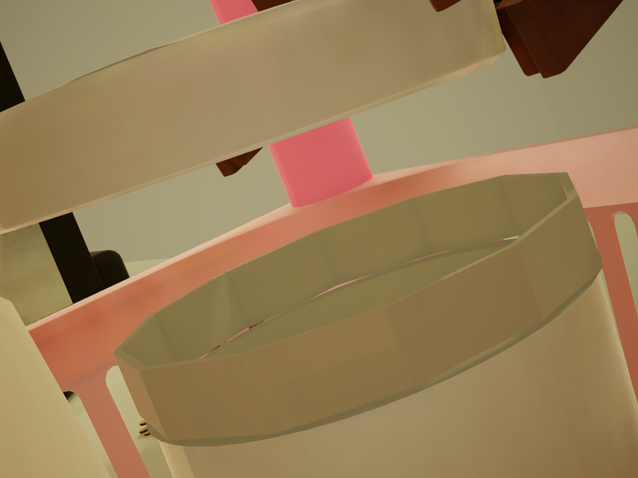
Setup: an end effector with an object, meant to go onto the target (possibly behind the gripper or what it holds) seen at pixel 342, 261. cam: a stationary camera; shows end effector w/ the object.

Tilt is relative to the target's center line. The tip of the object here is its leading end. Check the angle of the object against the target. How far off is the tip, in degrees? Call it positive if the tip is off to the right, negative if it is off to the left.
-2°
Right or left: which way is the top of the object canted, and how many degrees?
Right, 2 degrees
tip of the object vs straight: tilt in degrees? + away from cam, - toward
-3°
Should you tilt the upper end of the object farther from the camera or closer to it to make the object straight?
closer
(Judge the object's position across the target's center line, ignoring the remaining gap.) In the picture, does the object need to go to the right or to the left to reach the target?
It needs to go to the right.
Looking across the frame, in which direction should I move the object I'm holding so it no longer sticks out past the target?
To the right.
